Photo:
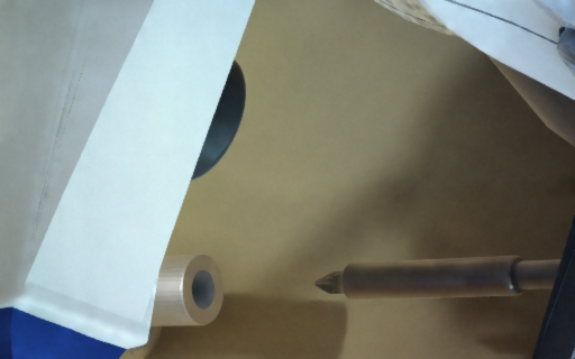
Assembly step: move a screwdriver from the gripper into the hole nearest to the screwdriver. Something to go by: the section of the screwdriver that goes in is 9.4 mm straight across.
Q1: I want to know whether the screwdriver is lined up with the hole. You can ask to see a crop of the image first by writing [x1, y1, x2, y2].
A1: [160, 69, 450, 359]
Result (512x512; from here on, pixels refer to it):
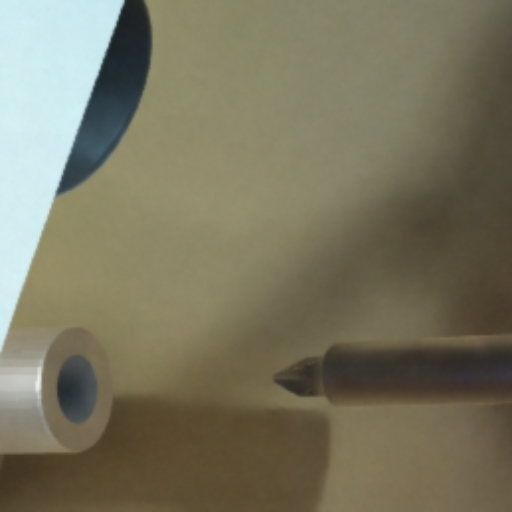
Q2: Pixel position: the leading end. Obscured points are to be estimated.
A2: (274, 378)
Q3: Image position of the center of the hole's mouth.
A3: (77, 389)
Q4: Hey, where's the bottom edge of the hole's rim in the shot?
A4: (78, 424)
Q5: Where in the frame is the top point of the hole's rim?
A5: (76, 354)
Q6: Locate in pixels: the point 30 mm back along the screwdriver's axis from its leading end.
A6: (449, 371)
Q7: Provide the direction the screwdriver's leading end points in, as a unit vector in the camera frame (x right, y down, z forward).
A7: [-0.80, 0.07, 0.60]
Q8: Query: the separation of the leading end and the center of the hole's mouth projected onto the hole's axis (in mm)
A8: 29.8 mm
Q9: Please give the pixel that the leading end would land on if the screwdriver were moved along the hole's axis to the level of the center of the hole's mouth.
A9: (106, 382)
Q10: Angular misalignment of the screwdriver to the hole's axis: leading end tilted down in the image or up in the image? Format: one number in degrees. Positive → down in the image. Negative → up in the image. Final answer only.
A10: +1
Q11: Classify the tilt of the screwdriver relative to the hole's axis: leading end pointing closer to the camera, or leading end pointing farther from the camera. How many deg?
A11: Farther, 4 deg
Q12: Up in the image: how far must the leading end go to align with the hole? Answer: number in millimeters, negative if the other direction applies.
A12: -0.9
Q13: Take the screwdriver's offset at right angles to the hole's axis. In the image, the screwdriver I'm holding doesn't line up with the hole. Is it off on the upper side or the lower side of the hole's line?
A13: upper
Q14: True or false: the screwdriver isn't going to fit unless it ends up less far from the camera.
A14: True
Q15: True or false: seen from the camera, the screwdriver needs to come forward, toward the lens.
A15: True
